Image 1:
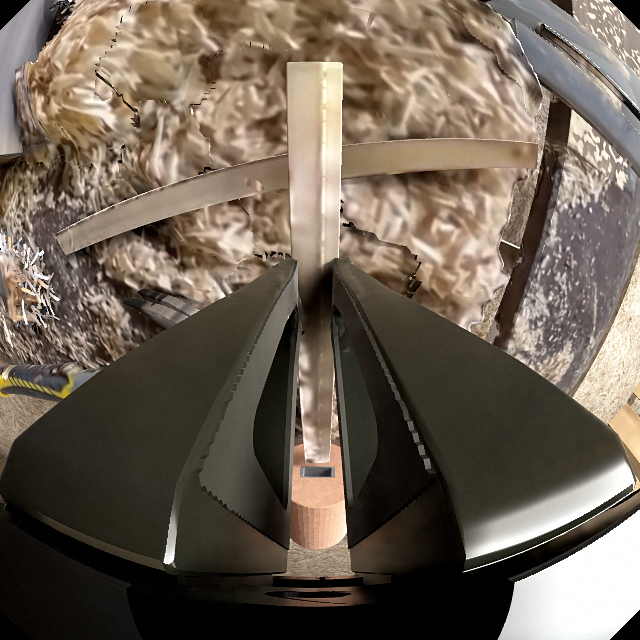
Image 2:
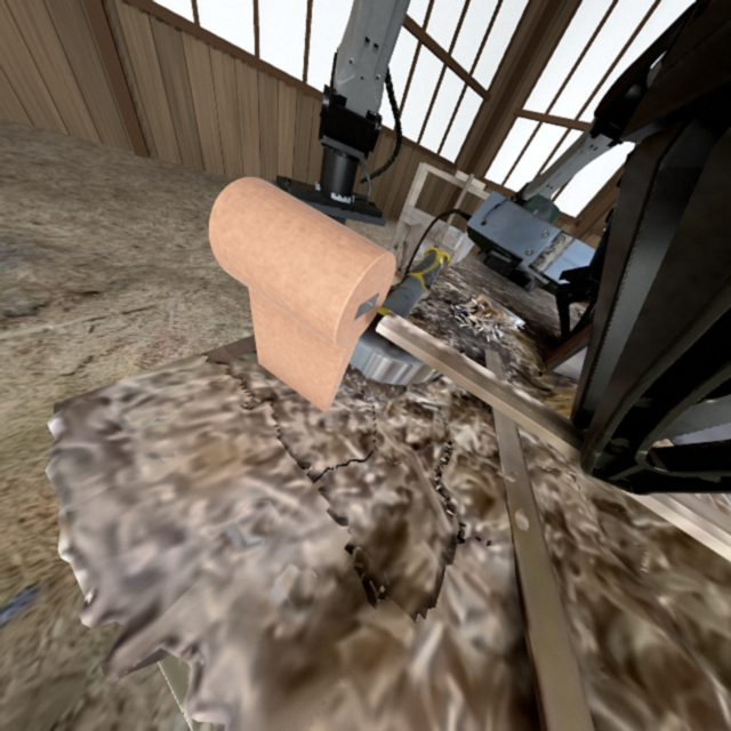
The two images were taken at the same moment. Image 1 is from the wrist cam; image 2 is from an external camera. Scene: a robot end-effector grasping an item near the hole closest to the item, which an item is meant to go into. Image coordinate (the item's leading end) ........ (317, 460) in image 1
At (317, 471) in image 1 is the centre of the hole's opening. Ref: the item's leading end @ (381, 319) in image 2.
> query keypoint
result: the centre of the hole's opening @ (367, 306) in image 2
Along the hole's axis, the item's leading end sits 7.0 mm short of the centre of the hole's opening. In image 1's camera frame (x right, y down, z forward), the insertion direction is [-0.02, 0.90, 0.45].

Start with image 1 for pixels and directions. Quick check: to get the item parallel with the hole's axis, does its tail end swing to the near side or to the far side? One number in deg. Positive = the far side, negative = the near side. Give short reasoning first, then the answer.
If it were straight, the item would be seen about 37° from end-on
It's seen about 37° from end-on
Its tail end leans 37 - 37 = 0°
So: 0

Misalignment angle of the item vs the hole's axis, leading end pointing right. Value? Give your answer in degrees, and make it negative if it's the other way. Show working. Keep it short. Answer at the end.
Leading end at (317, 460)
50 mm back along its center line: (315, 369)
If it were straight, that would be at (318, 369)
The difference has a component of 2.9 px left
At about 3.0 px/mm, that's 2.9 / 3.0 = 1.0 mm
Its tail end leans asin(1.0 / 50) = 1° that way, so its leading end points right
So: +1

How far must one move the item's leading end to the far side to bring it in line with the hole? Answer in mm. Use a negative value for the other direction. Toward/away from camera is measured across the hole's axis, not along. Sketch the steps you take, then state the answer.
Image 1: leading end at (317, 460), hole at (317, 471)
Image 2: leading end at (381, 319), hole at (367, 306)
Let g be the gap along the axis, d the offset away from image 1's camera, and s the offset to the right in image 1
s ≈ -0.2 mm
In image 1 it looks 5.3 mm out along the axis: 0.56 g + 0.83 d = 5.3
In image 2 it looks 7.0 mm out along the axis: 0.96 g + 0.15 d - 0.25 s = 7.0
Solving: g = 7.0 mm, d = 1.7 mm
So: -1.7
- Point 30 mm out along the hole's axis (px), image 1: (318, 428)
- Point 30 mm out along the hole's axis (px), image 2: (438, 351)
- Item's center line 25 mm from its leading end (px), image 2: (441, 356)
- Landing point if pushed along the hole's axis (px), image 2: (366, 309)
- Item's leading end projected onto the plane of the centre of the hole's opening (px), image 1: (317, 469)

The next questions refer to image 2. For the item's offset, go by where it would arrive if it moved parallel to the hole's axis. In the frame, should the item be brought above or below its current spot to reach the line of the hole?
Above

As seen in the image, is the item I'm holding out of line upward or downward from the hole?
downward
